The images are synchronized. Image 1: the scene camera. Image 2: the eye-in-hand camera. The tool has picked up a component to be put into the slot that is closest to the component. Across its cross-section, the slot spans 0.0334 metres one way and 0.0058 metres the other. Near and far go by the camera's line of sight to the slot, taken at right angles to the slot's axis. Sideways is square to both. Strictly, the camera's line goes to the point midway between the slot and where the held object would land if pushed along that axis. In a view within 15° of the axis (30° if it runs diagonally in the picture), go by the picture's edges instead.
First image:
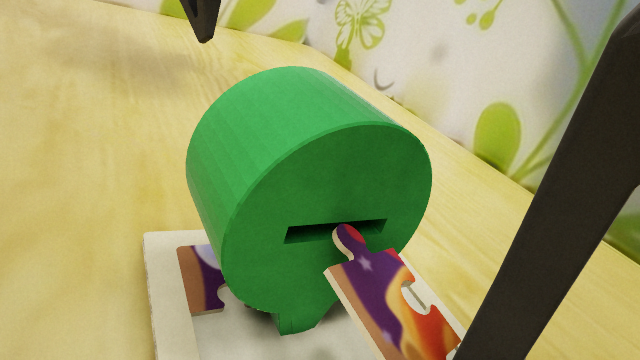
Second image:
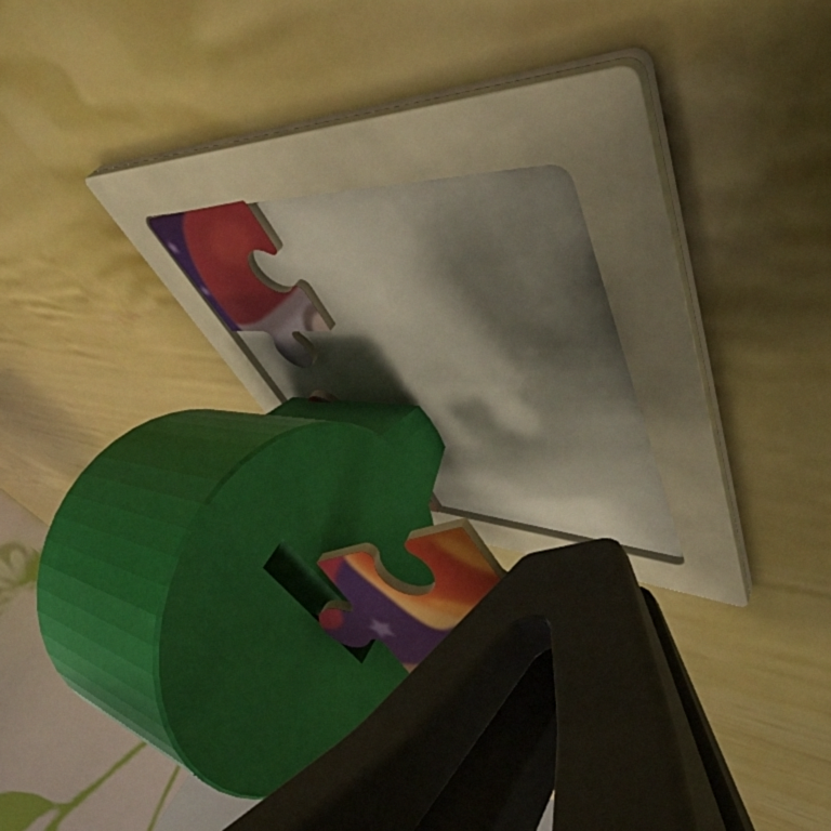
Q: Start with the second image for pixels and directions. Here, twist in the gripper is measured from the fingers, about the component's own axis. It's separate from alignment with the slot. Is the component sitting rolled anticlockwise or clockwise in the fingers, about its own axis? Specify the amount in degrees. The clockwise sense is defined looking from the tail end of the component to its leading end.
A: Clockwise, 1°
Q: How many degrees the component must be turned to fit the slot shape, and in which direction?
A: 11° counterclockwise
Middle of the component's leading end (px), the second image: [327, 627]
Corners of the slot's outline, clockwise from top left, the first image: [288, 226], [387, 218], [380, 233], [282, 244]
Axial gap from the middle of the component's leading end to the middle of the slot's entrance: 1.5 mm
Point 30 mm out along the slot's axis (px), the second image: [460, 651]
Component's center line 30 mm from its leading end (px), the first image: [408, 326]
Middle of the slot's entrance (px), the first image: [339, 230]
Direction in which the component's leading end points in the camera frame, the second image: [-0.76, 0.29, 0.58]
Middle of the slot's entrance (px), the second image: [325, 605]
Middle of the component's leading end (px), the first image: [339, 226]
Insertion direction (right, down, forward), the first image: [-0.46, -0.54, 0.71]
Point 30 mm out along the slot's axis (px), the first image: [405, 315]
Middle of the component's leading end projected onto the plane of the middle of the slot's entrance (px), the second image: [321, 624]
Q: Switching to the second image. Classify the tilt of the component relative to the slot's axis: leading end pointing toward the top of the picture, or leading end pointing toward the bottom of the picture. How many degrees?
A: Down, 19°
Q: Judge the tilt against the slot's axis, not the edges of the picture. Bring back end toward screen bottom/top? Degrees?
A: Toward screen bottom, 19°
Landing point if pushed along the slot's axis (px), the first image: [336, 222]
